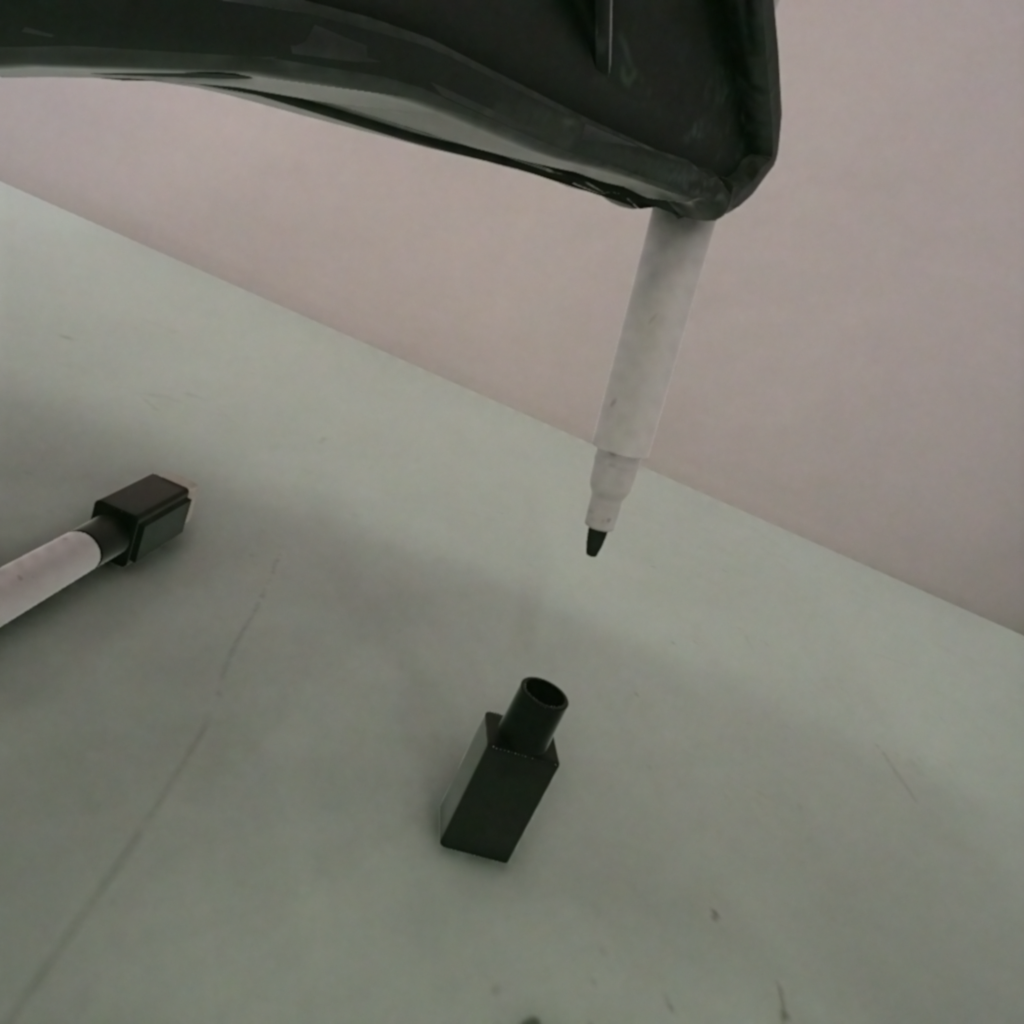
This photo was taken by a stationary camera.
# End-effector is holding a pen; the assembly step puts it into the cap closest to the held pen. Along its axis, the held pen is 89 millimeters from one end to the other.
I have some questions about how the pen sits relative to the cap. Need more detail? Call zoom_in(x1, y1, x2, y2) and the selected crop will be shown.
zoom_in(450, 320, 840, 710)
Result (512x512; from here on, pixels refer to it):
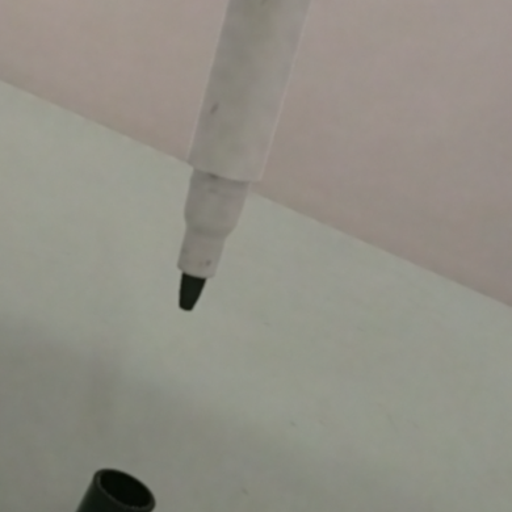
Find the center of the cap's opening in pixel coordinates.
(124, 489)
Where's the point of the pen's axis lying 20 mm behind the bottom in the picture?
(227, 155)
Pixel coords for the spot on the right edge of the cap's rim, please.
(150, 502)
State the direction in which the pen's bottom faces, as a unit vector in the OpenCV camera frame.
[-0.22, 0.93, 0.31]
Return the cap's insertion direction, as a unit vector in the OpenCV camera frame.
[-0.39, 0.87, 0.30]
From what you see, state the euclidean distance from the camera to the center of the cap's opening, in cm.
13.8 cm
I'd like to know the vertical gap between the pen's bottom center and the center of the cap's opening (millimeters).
26.5 mm
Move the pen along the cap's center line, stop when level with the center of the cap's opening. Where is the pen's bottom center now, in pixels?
(100, 481)
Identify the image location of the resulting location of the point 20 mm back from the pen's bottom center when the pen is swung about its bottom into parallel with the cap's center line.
(256, 165)
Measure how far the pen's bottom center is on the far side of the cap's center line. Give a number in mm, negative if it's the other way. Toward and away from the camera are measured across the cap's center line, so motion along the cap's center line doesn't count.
-1.2
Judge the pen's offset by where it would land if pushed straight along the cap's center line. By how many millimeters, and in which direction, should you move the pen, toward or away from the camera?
1.2 mm away from the camera
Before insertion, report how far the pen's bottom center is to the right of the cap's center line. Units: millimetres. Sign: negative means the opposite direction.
-3.4
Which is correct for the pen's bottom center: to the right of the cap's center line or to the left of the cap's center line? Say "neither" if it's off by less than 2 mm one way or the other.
left
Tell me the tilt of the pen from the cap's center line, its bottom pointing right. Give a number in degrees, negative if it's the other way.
10
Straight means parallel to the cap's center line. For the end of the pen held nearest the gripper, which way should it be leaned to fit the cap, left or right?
right
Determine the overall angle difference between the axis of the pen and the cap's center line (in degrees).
11 degrees
